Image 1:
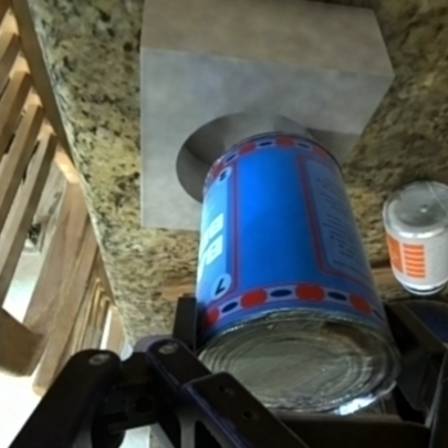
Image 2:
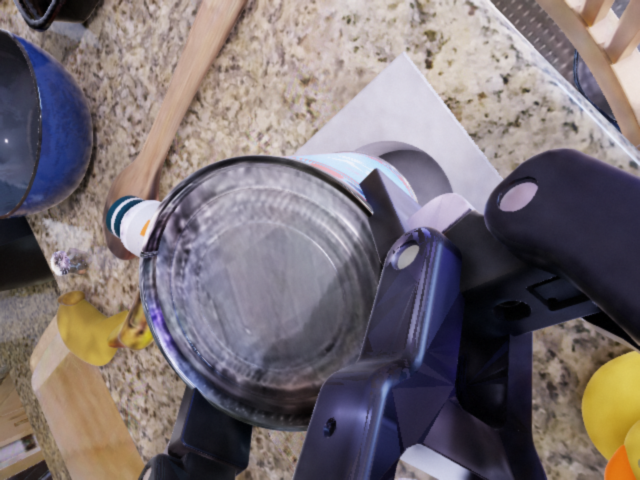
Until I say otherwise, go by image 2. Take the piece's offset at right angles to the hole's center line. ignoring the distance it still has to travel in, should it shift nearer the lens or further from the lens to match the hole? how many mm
nearer the lens, 14 mm
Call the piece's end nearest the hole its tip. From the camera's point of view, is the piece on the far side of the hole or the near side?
The far side
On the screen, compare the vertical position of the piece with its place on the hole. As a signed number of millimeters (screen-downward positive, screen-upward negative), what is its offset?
+5 mm
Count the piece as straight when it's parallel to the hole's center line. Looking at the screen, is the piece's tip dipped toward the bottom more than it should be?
No
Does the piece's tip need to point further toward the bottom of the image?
Yes
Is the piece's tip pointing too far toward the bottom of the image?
No
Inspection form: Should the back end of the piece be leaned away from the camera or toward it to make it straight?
The back end should be leaned 12° away from the camera.
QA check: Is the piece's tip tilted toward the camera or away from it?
The tip is tilted 12° away from the camera.
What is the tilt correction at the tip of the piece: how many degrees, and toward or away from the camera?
12° toward the camera
